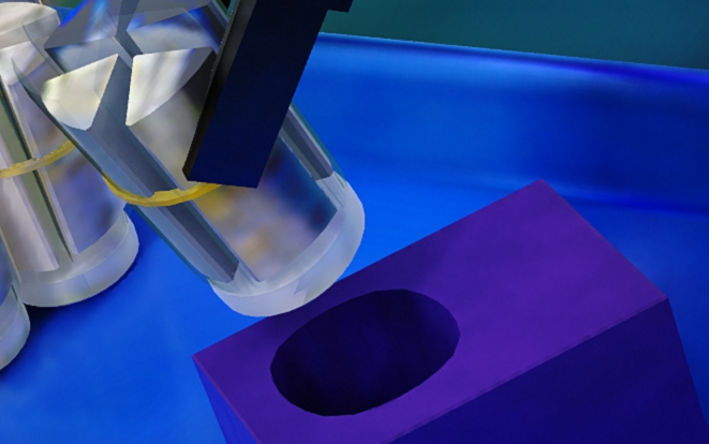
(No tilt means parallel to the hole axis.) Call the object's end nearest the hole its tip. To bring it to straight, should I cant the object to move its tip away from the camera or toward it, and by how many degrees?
Tip toward the camera, 8°

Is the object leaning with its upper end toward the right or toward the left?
Its upper end is leaning toward the left.

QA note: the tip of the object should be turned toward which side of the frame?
Left

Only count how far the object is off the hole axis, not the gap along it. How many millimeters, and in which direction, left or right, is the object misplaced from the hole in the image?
6.9 mm, left

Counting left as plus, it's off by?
6.9 mm

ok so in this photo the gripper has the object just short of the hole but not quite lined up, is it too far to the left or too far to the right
too far to the left

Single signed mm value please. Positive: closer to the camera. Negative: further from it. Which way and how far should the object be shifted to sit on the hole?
17.5

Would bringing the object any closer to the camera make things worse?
No

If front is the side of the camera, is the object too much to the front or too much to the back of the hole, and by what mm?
Too much to the back, 17.5 mm.
